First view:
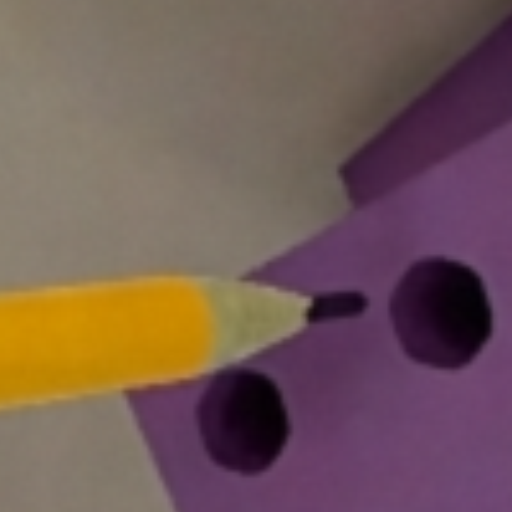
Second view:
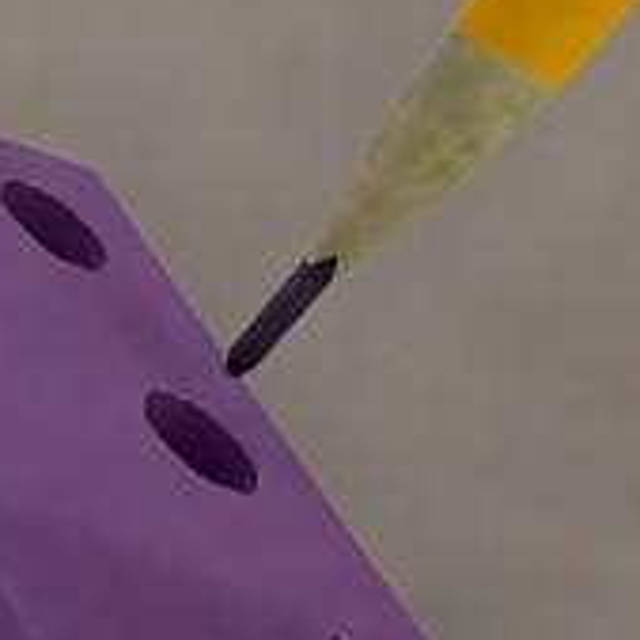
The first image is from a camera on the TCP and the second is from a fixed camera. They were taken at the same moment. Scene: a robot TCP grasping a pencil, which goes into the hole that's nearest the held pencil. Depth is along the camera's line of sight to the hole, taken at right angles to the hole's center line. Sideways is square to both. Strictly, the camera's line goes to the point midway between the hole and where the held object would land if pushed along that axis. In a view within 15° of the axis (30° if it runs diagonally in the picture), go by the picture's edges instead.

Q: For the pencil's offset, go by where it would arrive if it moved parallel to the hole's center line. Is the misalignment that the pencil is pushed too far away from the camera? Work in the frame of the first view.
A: Yes
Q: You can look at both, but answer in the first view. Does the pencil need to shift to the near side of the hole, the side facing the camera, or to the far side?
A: near
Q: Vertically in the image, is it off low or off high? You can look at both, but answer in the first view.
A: High
